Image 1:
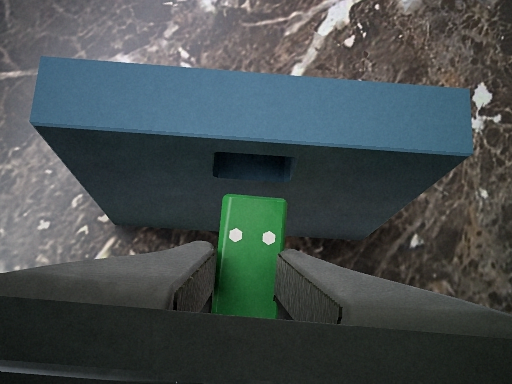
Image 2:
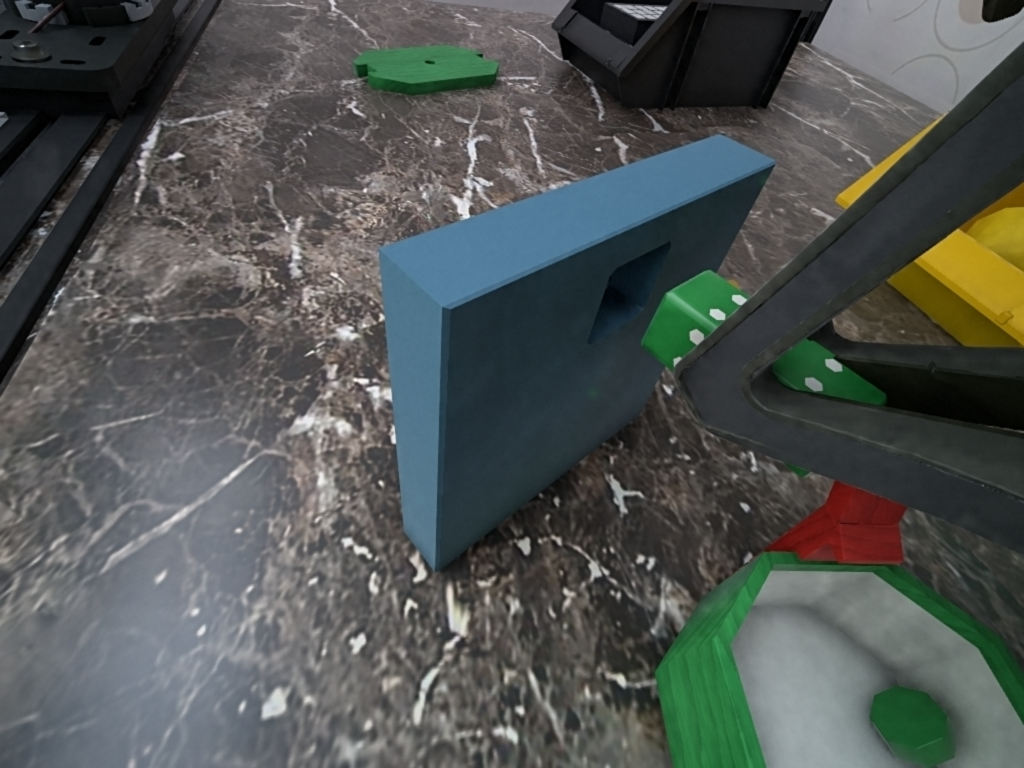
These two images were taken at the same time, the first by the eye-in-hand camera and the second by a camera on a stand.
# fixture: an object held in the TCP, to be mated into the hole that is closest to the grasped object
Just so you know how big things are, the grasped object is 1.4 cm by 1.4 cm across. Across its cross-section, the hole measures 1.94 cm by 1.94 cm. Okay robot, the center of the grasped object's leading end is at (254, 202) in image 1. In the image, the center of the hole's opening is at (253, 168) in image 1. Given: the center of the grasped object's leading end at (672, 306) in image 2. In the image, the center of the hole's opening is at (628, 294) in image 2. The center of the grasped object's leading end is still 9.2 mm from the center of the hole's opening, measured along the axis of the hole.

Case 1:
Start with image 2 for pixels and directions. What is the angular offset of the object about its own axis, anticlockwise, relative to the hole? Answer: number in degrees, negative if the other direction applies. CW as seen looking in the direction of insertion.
1

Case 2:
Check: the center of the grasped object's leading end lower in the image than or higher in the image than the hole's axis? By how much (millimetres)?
2.8 mm higher

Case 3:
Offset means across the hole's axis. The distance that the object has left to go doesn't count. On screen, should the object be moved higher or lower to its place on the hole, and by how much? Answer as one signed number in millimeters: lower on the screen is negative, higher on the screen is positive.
-2.8 mm

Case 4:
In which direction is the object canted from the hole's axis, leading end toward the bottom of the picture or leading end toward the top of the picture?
up

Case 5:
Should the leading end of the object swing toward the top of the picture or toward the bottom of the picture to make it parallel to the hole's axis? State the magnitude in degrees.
2° down

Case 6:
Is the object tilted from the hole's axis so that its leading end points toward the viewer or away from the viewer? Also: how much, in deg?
0°

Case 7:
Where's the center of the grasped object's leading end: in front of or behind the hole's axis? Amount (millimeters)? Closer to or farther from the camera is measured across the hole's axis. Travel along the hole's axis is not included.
1.5 mm in front
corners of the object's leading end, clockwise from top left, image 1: (223, 192), (288, 197), (282, 211), (223, 206)
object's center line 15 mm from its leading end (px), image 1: (248, 268)
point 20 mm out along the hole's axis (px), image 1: (248, 252)
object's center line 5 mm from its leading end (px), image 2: (692, 322)
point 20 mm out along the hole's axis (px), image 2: (711, 353)
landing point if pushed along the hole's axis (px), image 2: (635, 281)
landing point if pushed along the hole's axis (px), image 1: (256, 164)
